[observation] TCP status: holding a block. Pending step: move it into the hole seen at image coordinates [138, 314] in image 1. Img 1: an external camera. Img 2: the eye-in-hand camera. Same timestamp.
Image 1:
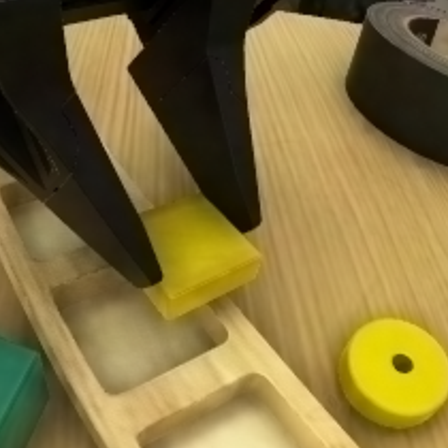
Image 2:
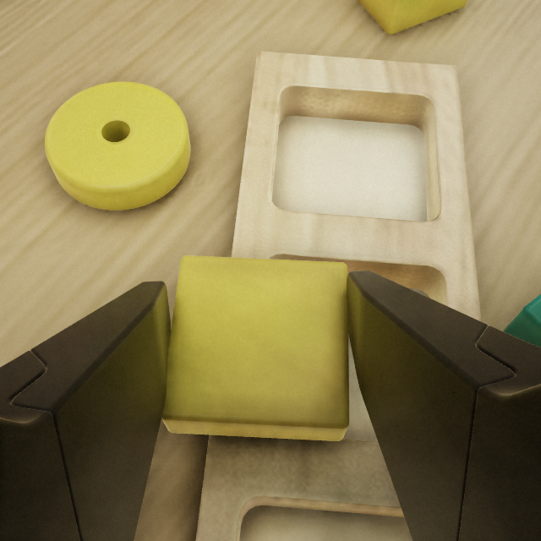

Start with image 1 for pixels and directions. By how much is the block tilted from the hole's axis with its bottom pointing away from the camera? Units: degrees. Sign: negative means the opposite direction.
0
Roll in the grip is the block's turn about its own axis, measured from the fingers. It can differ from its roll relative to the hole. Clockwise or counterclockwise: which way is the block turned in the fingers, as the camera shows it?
clockwise
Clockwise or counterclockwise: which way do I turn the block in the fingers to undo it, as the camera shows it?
counterclockwise
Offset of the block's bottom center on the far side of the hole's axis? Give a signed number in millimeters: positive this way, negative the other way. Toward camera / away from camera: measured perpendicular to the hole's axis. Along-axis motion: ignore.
+16.1
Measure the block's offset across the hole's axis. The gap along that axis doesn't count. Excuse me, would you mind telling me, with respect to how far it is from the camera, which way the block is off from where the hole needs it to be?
Too far from the camera
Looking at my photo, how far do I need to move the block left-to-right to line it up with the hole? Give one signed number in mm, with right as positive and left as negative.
-11.3 mm
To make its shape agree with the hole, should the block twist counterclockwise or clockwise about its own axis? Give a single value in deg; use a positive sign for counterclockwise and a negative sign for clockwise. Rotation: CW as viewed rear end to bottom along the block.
-2
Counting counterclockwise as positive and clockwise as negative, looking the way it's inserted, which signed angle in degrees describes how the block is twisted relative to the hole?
2°
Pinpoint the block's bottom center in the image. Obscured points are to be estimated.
(182, 263)
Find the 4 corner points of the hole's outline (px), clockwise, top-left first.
(46, 289), (162, 246), (234, 337), (108, 399)
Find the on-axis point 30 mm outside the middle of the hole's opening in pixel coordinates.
(142, 242)
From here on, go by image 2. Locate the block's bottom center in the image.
(260, 355)
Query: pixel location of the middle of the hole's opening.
(353, 342)
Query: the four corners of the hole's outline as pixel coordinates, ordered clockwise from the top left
(264, 251), (445, 266), (456, 449), (246, 431)
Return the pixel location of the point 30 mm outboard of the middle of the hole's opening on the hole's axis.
(378, 273)
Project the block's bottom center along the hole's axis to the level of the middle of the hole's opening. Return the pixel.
(259, 365)
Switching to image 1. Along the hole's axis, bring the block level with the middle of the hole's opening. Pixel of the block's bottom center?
(181, 276)
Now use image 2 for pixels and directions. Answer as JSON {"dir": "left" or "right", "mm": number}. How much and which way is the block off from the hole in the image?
{"dir": "left", "mm": 17.6}
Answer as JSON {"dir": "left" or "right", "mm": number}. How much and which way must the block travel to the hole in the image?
{"dir": "right", "mm": 17.6}
